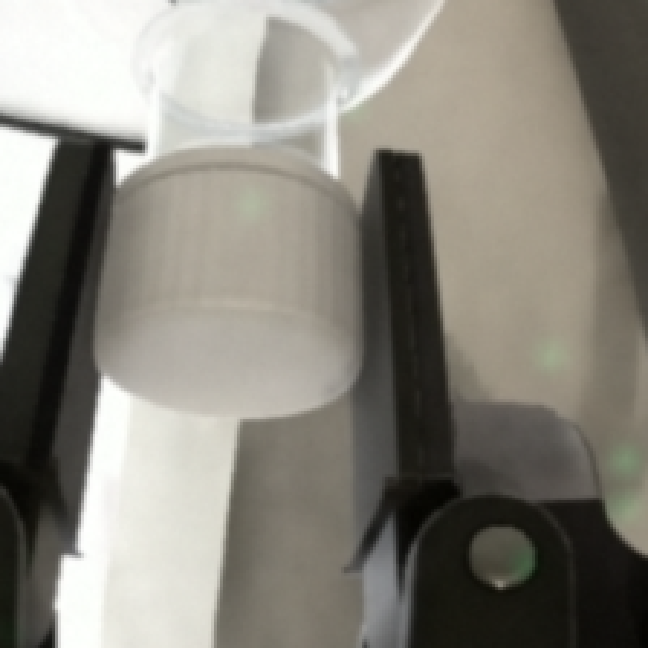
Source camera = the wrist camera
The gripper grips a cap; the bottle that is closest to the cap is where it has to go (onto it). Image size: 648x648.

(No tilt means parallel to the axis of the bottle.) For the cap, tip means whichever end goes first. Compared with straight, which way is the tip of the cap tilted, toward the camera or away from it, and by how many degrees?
Away from the camera, 6°
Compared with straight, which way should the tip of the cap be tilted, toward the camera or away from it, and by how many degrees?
Toward the camera, 6°
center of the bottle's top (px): [238, 191]
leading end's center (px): [233, 224]
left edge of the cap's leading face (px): [110, 217]
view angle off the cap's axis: 55 degrees
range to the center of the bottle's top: 10.3 cm
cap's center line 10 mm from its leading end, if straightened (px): [229, 307]
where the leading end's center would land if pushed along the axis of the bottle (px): [235, 189]
